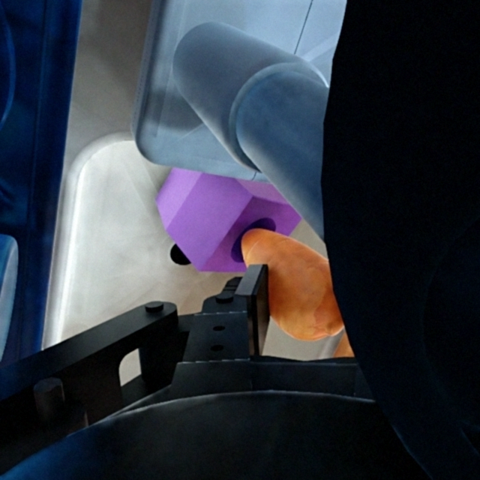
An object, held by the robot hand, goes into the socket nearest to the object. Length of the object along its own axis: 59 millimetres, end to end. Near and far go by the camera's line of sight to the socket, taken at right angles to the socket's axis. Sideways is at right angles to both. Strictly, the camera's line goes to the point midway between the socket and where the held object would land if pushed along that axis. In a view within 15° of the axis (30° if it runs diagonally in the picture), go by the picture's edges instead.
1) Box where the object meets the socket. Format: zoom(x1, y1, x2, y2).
zoom(190, 170, 390, 370)
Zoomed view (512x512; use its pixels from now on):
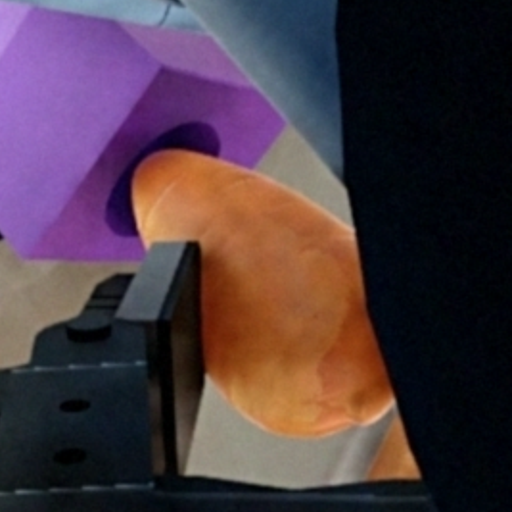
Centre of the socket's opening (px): [164, 180]
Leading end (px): [151, 163]
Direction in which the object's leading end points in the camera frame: [-0.53, -0.59, 0.61]
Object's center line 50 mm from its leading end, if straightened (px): [351, 376]
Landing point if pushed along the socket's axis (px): [145, 156]
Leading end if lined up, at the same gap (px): [170, 187]
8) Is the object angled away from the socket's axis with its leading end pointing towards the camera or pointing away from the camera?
Away
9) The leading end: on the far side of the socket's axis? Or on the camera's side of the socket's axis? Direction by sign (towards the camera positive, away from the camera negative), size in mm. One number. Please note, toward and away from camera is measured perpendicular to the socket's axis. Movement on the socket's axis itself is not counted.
11.2
